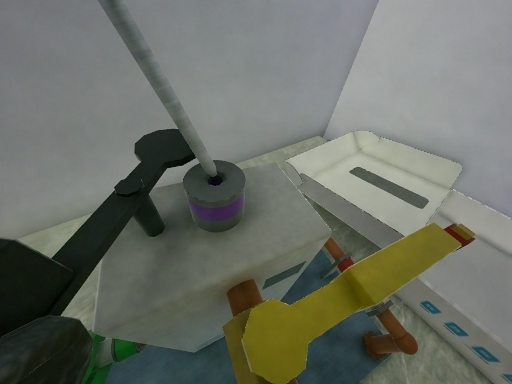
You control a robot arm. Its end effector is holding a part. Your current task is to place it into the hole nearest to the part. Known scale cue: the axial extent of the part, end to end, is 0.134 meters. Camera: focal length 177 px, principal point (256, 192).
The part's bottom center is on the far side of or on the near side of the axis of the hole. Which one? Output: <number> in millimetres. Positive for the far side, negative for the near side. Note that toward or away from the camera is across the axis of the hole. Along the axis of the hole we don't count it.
-0.5

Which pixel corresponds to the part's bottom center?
(214, 175)

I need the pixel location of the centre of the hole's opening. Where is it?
(215, 178)

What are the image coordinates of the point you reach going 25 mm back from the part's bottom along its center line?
(183, 122)

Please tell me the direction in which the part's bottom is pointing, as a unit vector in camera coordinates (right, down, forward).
[0.27, 0.66, 0.70]

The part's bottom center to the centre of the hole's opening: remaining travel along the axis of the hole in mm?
2.3 mm

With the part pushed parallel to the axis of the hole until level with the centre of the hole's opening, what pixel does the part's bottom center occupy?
(214, 178)

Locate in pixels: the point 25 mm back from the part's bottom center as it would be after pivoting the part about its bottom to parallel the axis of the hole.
(208, 120)
